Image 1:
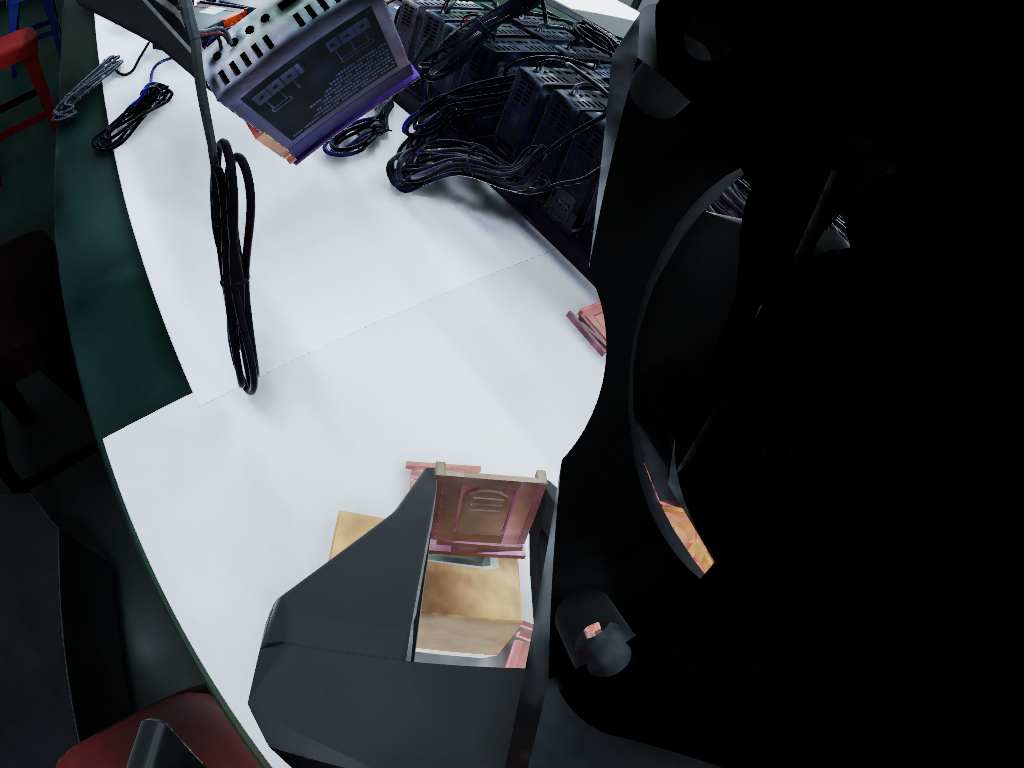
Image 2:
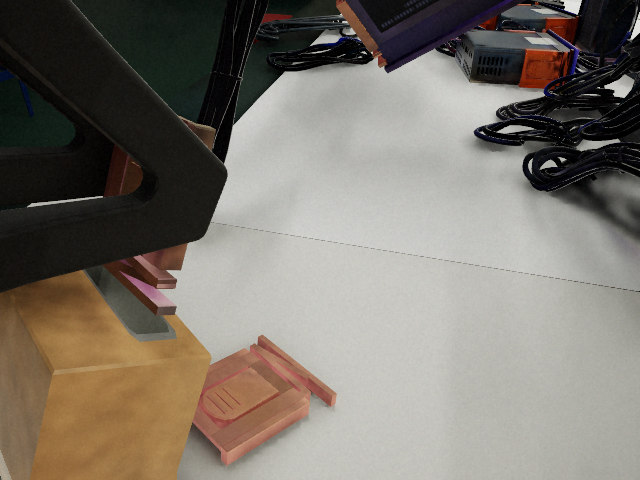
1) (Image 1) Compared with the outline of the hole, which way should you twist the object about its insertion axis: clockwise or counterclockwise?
Twist it clockwise.
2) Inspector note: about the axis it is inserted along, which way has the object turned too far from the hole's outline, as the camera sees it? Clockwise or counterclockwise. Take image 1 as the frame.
counterclockwise
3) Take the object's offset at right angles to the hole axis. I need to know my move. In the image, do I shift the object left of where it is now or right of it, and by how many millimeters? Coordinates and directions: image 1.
Left of it, 11.1 mm
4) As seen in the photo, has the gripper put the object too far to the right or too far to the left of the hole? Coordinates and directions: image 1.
It has put it too far to the right.
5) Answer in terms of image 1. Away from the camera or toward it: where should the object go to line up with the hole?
Away from it
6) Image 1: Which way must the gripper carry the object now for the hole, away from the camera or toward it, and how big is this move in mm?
Away from the camera, 1.3 mm.
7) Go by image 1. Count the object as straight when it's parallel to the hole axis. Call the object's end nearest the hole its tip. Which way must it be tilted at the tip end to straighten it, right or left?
left
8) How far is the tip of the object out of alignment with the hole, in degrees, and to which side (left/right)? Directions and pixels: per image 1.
5 degrees, right
